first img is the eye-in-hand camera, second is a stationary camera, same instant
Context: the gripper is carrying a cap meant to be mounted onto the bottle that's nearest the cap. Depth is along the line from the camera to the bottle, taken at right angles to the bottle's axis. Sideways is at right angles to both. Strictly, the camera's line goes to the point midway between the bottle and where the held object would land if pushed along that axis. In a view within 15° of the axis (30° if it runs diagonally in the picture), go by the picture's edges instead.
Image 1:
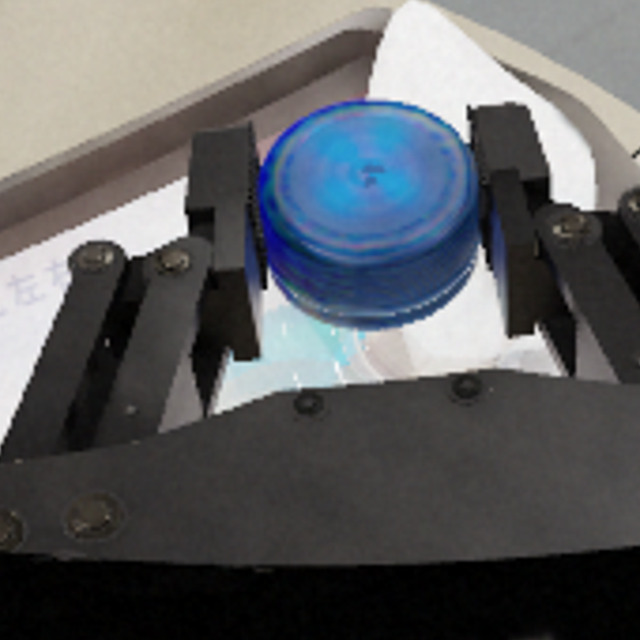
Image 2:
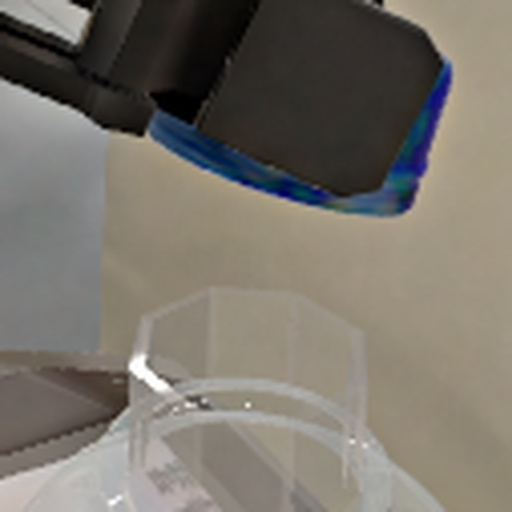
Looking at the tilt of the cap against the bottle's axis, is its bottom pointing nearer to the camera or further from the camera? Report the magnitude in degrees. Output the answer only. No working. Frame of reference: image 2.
14 degrees nearer
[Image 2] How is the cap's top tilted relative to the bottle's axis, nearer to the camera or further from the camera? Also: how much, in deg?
14 degrees further
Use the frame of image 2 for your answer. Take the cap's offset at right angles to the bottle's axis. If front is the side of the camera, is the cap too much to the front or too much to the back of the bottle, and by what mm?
Too much to the back, 16.8 mm.
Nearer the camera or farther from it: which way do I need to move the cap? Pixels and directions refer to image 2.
Nearer the camera.
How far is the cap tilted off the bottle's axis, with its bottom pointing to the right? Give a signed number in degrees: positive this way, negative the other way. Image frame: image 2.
-14
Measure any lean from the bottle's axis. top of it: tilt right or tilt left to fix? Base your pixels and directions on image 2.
left
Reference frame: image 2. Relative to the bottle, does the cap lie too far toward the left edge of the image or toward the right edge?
It lies too far toward the right edge.
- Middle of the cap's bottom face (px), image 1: (372, 245)
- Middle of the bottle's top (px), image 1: (458, 292)
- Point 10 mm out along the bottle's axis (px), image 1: (476, 270)
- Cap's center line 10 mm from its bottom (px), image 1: (369, 204)
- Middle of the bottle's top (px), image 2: (250, 350)
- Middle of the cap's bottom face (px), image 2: (276, 164)
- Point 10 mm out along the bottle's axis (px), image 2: (253, 269)
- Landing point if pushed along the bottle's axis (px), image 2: (270, 269)
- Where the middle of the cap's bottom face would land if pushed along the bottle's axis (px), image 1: (353, 277)
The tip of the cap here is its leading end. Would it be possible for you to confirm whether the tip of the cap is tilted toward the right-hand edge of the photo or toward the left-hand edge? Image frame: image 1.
It is tilted toward the right-hand edge.
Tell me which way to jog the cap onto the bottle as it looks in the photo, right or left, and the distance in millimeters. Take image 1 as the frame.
Right, 15.1 millimeters
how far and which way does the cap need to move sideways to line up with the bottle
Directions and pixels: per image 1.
15.1 mm right
